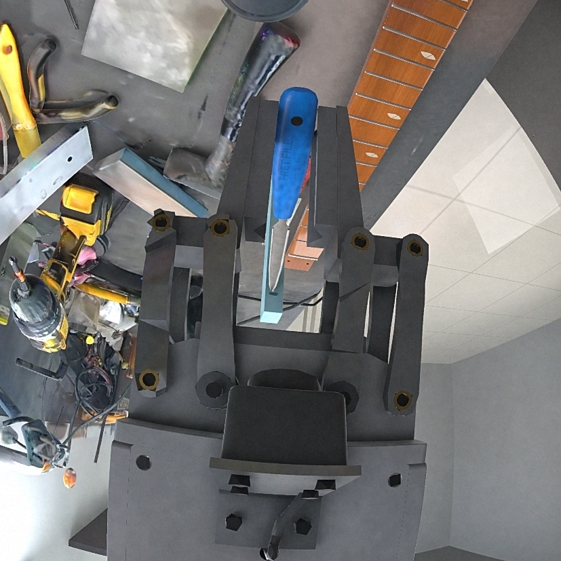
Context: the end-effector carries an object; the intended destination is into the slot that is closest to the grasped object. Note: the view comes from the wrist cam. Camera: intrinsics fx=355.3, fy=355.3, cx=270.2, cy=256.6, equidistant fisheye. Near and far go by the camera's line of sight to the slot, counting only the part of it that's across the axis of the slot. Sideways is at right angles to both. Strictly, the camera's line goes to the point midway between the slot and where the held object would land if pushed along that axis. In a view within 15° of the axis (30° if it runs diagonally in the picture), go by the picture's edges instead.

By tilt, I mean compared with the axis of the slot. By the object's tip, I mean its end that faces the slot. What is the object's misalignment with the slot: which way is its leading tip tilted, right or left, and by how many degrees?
Right, 5 degrees

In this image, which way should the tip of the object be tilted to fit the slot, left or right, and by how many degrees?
Left, 5 degrees

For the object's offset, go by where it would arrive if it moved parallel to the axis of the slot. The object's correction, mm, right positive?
2 mm

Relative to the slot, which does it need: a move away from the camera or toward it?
toward
